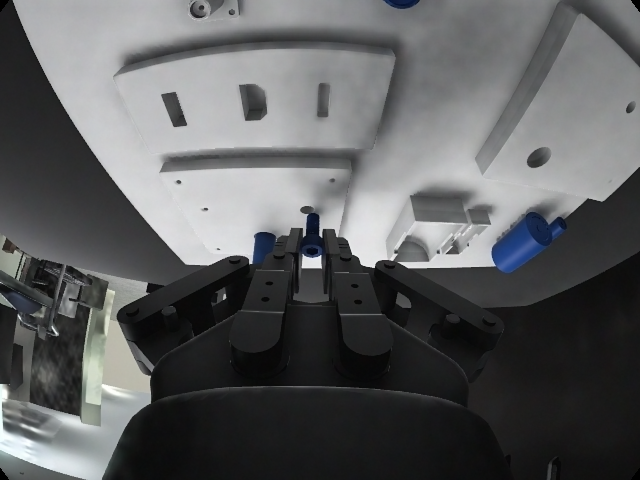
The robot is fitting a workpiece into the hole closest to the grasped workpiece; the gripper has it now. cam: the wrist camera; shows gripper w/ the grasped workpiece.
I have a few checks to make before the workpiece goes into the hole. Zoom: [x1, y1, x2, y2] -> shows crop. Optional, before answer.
[260, 180, 360, 280]
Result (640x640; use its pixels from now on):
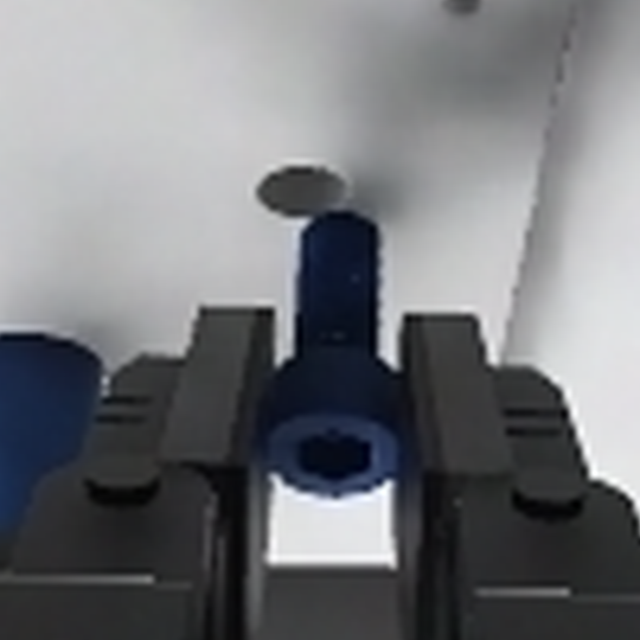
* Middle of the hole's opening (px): (303, 193)
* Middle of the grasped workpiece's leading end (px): (340, 236)
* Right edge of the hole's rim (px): (349, 194)
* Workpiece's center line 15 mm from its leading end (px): (336, 347)
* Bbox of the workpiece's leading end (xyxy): [299, 206, 381, 265]
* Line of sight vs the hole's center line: 56°
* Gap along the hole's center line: 0.24 cm
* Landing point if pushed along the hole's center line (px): (340, 216)
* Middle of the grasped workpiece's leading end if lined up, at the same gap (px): (302, 213)

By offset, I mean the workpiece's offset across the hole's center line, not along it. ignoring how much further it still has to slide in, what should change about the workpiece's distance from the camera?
make it closer

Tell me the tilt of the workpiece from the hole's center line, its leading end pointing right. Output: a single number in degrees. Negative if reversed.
1

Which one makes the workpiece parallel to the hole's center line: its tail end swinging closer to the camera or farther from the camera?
Farther

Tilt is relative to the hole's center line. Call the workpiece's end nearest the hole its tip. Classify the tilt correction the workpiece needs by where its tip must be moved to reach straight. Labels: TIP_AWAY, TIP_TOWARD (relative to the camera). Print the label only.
TIP_TOWARD
